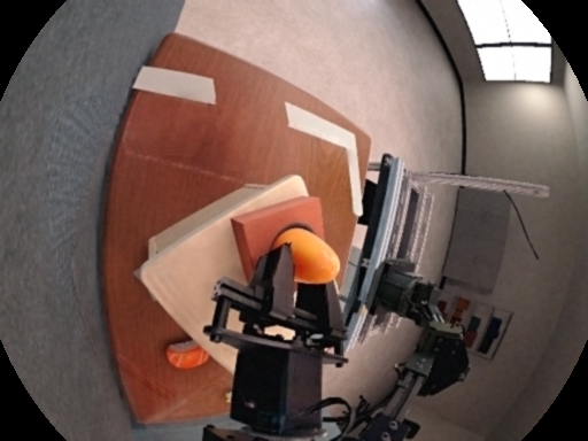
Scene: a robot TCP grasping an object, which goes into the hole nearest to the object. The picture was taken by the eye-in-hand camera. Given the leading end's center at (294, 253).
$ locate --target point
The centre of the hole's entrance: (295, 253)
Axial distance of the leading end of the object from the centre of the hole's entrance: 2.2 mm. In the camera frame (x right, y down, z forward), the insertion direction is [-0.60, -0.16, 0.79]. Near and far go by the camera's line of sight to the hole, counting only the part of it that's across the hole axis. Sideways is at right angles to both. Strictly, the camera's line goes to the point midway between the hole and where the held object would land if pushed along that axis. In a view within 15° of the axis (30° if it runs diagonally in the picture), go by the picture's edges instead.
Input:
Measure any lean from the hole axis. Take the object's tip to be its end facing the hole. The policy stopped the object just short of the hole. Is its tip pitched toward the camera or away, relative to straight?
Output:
Its tip is pitched away from the camera.
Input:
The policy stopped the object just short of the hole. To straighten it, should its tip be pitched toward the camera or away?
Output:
Its tip should be pitched toward the camera.
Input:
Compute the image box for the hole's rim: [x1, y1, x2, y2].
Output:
[271, 225, 316, 279]
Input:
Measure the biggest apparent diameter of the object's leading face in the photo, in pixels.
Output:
50 px
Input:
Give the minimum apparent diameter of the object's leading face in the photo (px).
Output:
42 px
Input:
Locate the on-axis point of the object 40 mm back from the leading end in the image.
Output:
(328, 268)
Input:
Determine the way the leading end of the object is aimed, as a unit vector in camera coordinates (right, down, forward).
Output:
[-0.49, -0.09, 0.87]
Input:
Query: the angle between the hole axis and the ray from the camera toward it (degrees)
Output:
41°
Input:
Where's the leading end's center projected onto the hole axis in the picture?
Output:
(297, 254)
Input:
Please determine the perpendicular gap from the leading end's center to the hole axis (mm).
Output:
3 mm
